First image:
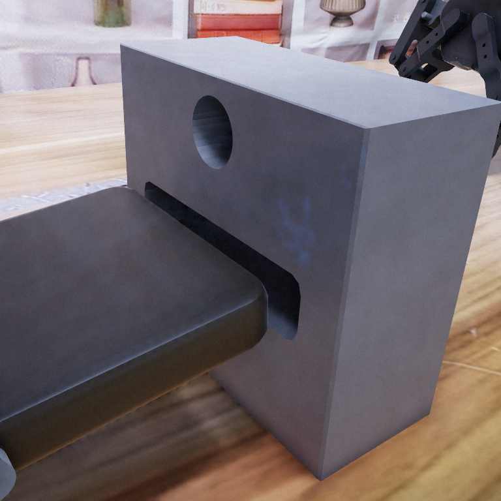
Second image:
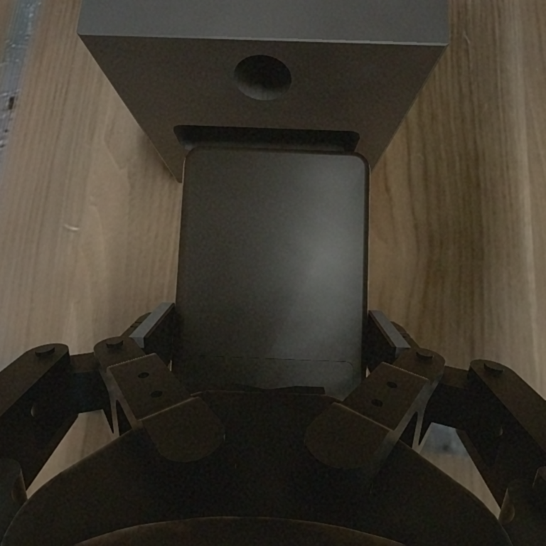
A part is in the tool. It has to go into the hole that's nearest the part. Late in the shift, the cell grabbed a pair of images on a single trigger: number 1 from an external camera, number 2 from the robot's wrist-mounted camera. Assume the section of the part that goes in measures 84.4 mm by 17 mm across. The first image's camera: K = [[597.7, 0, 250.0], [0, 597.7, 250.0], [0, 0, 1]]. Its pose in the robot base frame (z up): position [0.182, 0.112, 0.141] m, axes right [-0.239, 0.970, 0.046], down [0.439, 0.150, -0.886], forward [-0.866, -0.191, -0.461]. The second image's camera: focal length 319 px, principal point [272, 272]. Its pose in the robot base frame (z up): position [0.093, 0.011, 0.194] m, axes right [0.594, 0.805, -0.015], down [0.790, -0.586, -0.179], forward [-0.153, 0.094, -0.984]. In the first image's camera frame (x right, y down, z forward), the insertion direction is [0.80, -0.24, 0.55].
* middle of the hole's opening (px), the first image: [209, 250]
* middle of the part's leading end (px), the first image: [193, 247]
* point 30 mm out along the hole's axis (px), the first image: [125, 275]
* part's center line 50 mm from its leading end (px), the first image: [33, 310]
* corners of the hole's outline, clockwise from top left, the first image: [143, 177], [302, 280], [295, 346], [145, 230]
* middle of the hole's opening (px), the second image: [266, 141]
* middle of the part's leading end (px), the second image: [277, 153]
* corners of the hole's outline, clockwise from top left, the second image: [169, 124], [362, 131], [351, 156], [183, 150]
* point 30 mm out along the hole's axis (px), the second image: [262, 198]
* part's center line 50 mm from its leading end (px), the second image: [273, 259]
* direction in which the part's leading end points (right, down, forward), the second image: [0.04, -1.00, 0.08]
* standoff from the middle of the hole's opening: 0.0100 m
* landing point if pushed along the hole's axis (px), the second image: [278, 134]
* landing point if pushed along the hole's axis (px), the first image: [220, 240]

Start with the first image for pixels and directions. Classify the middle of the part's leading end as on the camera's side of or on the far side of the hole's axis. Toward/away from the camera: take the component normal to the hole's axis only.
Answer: camera's side

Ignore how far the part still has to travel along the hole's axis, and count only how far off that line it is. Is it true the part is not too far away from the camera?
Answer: Yes

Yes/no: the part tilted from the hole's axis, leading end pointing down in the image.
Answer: no

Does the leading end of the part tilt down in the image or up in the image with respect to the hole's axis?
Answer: up

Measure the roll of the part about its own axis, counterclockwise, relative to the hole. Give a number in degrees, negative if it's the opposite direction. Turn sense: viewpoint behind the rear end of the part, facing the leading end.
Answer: -1

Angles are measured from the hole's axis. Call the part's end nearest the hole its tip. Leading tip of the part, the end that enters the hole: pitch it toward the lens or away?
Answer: Away

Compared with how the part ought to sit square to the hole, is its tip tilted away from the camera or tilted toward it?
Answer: Toward it

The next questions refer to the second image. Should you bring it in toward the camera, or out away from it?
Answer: Out away from it

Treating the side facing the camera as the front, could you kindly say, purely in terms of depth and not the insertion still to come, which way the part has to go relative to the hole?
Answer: Toward the back

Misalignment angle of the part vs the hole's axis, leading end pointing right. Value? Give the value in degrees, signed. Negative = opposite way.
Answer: -1

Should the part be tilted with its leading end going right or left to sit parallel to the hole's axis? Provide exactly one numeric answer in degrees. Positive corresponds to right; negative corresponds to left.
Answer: 1
